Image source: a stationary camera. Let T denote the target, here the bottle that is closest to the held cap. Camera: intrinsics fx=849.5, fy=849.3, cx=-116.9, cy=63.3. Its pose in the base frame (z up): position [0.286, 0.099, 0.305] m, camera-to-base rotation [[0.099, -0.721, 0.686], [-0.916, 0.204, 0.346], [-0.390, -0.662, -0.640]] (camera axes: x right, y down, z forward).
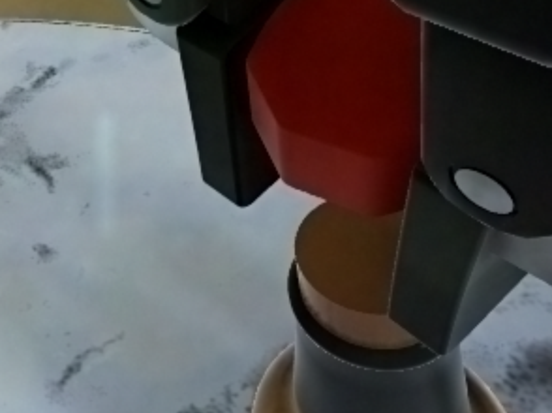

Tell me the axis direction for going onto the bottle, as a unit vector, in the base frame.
[0.00, 0.00, -1.00]

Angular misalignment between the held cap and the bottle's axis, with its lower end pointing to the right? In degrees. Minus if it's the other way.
-1

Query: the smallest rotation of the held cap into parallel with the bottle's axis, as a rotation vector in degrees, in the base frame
[1, 8, 0]

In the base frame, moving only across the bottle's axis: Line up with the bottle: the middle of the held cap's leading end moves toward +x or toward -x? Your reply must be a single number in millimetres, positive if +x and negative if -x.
4

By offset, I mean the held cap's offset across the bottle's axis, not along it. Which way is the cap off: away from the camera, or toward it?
toward

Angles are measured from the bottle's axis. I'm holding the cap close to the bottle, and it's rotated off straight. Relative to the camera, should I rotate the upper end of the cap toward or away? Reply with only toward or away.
away
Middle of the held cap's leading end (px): (368, 119)
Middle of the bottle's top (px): (369, 250)
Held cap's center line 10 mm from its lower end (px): (368, 72)
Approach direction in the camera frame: [0.39, 0.66, 0.64]
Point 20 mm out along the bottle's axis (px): (365, 172)
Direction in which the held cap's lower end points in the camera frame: [0.41, 0.55, 0.72]
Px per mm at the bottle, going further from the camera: 6.0
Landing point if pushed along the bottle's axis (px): (374, 277)
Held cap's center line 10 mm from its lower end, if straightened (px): (366, 62)
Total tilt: 8 degrees
